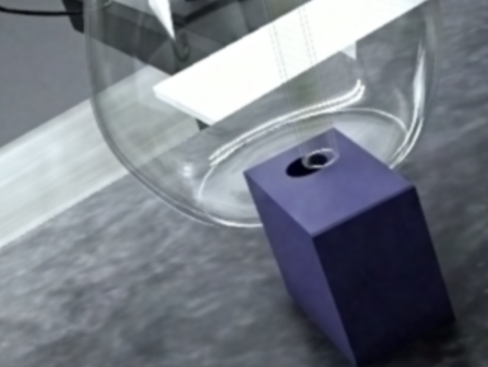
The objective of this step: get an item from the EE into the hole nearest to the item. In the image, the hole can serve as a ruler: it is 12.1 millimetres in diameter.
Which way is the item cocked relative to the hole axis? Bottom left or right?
left

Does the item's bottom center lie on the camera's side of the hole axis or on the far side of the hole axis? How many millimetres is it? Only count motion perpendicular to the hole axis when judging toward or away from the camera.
camera's side, 2.2 mm
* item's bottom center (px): (321,159)
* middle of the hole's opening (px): (306,165)
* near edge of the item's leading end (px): (323,167)
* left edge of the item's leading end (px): (303,164)
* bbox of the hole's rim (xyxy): [285, 153, 327, 177]
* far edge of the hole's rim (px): (303,156)
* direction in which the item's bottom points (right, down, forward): [0.27, 0.81, 0.53]
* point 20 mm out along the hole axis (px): (284,102)
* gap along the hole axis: 1.4 mm
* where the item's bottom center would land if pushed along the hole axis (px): (322,163)
